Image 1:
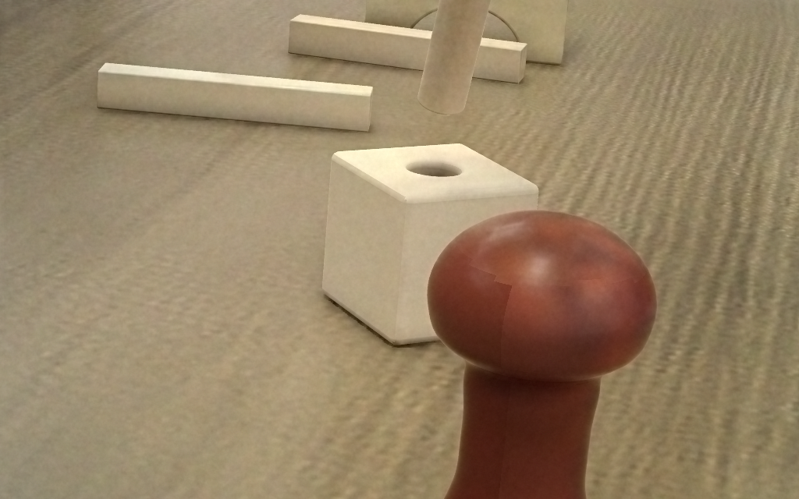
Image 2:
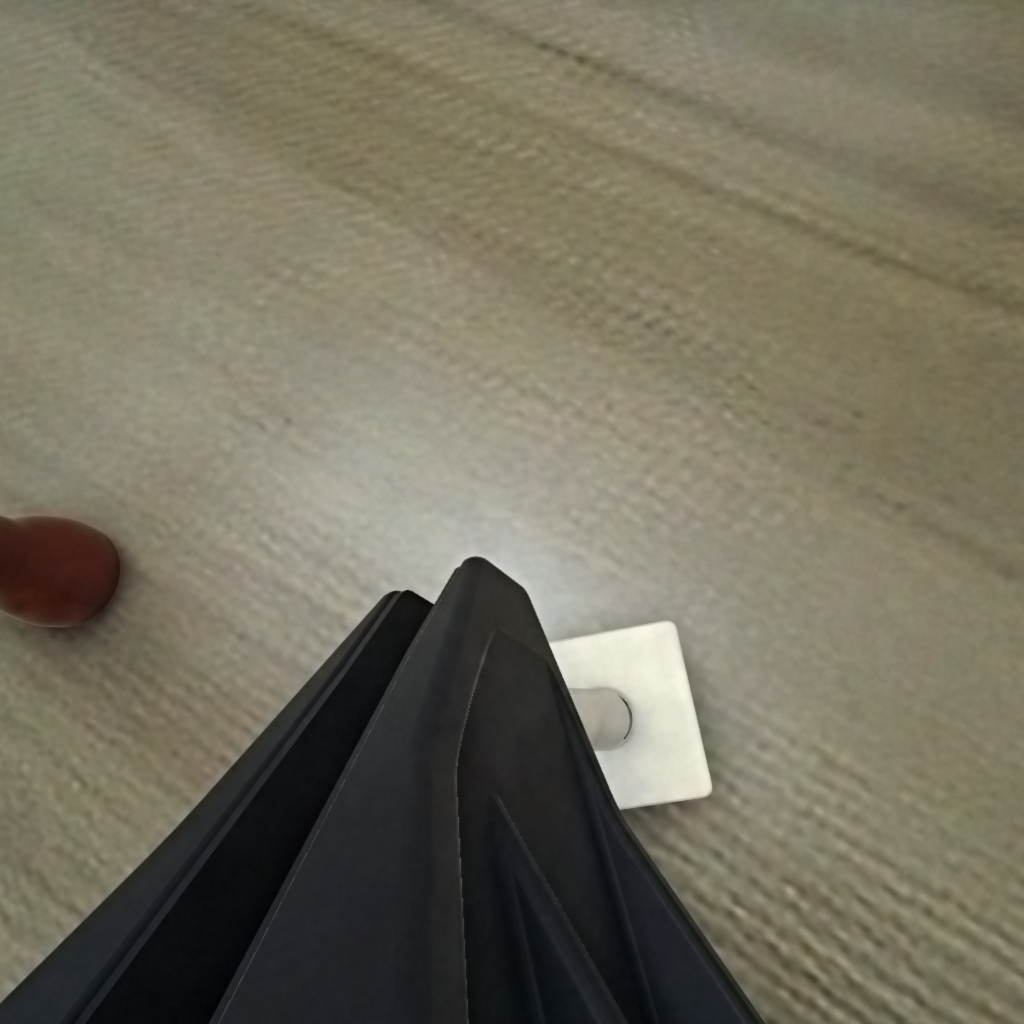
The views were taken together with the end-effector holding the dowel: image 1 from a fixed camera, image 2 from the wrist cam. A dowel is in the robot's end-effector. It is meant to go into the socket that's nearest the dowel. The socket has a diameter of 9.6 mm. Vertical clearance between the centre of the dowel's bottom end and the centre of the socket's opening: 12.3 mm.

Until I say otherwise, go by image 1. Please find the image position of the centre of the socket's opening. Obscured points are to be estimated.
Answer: (434, 167)

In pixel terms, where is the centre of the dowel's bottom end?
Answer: (440, 103)

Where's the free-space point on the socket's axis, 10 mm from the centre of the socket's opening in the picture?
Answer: (438, 115)

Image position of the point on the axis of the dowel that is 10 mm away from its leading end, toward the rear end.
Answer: (452, 55)

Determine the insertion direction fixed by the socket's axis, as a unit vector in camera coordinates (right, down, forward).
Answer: [-0.08, 0.95, 0.31]

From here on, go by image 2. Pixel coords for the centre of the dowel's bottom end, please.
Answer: (602, 719)

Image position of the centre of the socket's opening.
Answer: (605, 718)

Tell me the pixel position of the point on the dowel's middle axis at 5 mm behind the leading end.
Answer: (591, 719)

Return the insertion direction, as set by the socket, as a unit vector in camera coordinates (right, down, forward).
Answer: [0.12, 0.25, 0.96]

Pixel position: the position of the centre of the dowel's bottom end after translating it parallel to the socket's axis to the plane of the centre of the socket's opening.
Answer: (603, 719)

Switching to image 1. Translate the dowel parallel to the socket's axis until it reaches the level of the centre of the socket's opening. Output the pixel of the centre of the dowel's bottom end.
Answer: (435, 167)

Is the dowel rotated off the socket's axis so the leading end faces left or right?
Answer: Left

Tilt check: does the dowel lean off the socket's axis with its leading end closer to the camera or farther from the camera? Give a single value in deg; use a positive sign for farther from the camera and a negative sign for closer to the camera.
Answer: 15

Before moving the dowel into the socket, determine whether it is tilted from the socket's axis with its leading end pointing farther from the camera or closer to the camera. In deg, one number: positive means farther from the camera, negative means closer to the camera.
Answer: 15

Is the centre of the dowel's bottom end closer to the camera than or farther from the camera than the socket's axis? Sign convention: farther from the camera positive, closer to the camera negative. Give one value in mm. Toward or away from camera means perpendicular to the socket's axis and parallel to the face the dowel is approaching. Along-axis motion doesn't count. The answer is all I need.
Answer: -0.2
